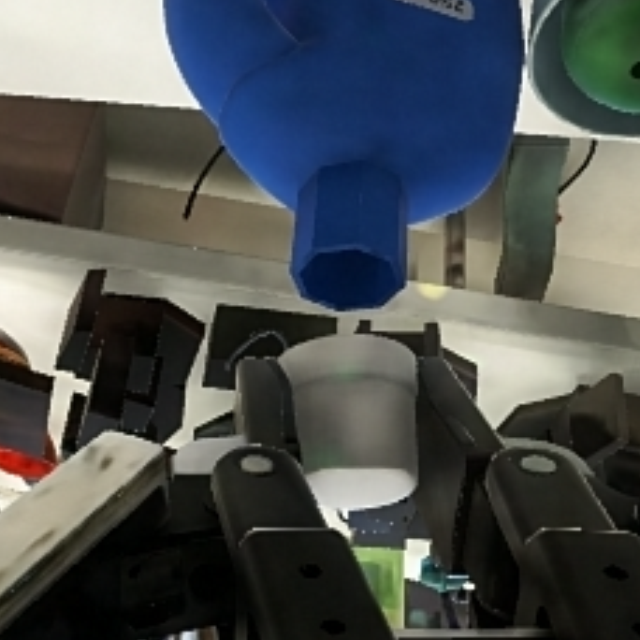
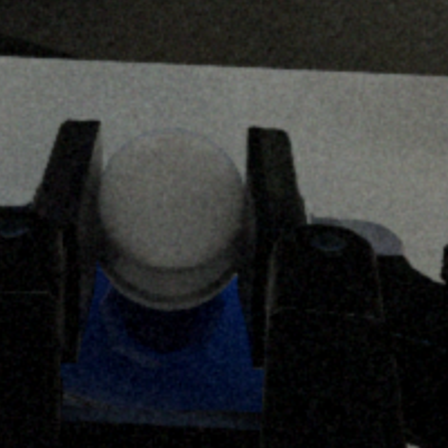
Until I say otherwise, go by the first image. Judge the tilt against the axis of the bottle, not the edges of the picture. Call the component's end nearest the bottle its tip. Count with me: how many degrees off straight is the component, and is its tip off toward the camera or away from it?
3.9 degrees, toward the camera.

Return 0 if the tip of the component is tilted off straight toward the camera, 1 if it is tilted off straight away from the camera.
0

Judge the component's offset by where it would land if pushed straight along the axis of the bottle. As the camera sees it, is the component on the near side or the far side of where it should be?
the far side

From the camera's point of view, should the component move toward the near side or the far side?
Toward the near side.

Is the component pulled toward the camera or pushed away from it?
pushed

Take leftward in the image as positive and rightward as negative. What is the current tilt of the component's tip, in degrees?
7.2°
